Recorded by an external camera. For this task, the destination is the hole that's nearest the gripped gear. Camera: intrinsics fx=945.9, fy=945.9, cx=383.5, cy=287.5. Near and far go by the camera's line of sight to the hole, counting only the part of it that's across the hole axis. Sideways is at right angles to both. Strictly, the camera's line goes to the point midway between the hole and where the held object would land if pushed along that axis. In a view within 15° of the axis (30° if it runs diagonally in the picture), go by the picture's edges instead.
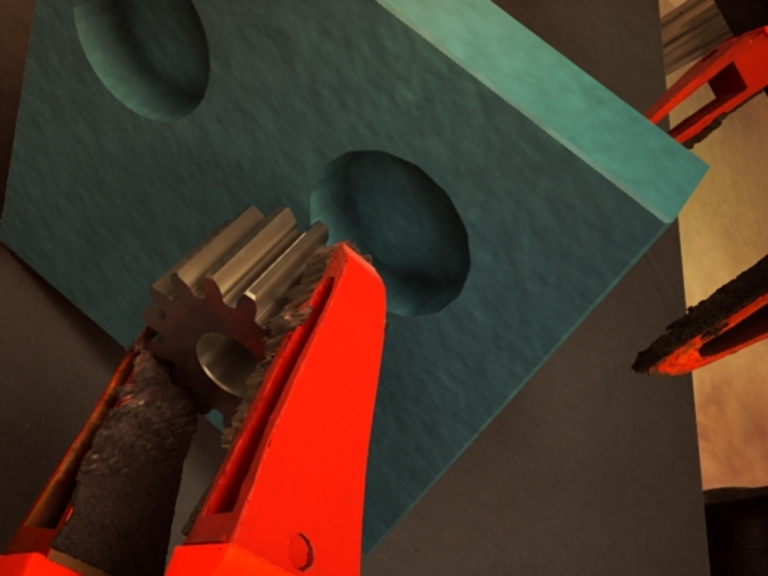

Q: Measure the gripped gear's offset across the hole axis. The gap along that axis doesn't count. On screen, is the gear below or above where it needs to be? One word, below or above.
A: above
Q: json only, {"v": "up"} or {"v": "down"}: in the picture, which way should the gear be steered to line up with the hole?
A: {"v": "down"}
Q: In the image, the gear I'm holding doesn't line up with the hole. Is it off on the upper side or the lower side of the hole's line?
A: upper
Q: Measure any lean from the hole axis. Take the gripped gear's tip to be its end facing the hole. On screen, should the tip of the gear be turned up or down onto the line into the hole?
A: down
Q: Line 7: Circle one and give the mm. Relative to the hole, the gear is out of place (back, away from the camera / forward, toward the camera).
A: Back, away from the camera, 1.5 mm
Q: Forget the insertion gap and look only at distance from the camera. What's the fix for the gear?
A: Move it toward the camera.
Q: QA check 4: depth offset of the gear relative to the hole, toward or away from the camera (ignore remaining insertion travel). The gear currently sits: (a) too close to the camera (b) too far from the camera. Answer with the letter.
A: b
